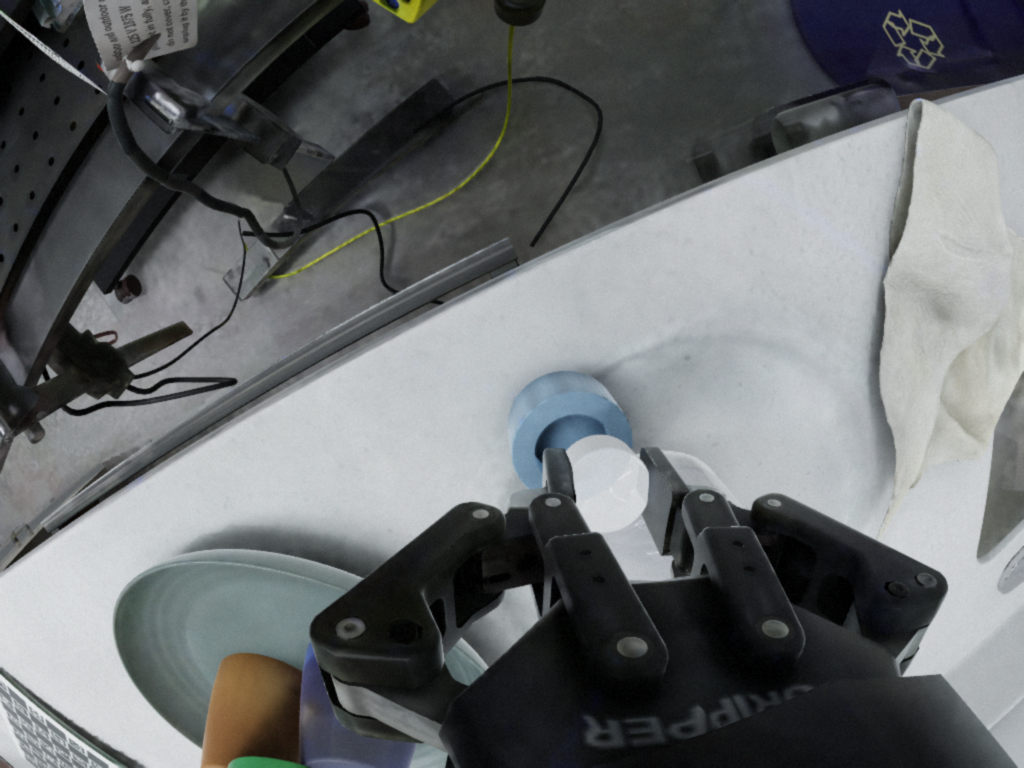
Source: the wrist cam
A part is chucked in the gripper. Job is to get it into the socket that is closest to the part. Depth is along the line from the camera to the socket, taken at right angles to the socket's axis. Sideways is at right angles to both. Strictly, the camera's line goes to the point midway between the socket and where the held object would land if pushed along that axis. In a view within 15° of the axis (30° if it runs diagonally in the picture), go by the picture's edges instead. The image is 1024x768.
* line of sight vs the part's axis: 20°
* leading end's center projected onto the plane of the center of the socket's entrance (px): (587, 451)
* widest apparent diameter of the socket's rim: 79 px
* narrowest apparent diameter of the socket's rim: 68 px
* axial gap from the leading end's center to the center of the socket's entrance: 19 mm
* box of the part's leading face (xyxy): [556, 434, 638, 513]
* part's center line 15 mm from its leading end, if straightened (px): (608, 497)
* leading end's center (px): (598, 475)

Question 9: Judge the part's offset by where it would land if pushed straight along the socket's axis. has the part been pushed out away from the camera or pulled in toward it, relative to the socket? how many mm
pushed out away from the camera, 3 mm

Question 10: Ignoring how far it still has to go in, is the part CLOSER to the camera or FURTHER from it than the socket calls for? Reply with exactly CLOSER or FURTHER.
FURTHER

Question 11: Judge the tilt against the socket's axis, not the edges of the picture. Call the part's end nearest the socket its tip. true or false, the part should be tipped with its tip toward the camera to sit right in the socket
true
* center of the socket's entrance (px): (573, 450)
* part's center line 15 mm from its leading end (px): (606, 488)
